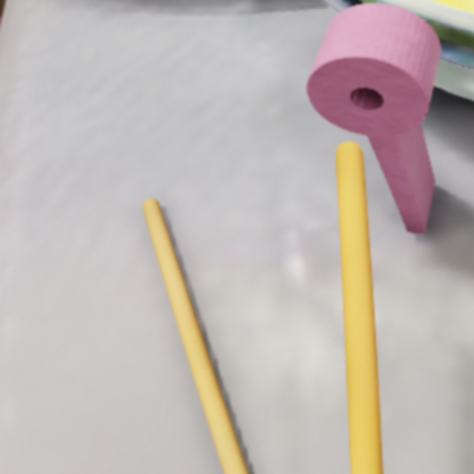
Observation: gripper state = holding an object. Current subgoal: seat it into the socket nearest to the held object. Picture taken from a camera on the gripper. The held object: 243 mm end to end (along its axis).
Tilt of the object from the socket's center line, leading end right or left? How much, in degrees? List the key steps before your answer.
Leading end at [348, 146]
50 mm back along its center line: [360, 335]
If it were straight, that would be at [301, 320]
The difference has a component of 61.8 px right
At about 4.63 px/mm, that's 61.8 / 4.63 = 13.3 mm
Its back end leans asin(13.3 / 50) = 15° that way, so its leading end points left
Final answer: left, 15°
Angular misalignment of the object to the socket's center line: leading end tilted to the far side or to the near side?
near side
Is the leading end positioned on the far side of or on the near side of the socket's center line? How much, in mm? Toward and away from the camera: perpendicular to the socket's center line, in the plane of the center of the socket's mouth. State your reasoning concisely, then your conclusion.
Leading end at [348, 146], socket at [366, 98]
Gap along the axis ≈ 23.9 mm
Pushed straight in, it lands at [367, 84]
Its miss has a component of 14.3 px to the near side
Scale that way ≈ 2.45 px/mm
Offset = 14.3 / 2.45 = 5.8 mm
Final answer: near side, 5.8 mm
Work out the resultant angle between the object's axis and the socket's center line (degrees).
17°
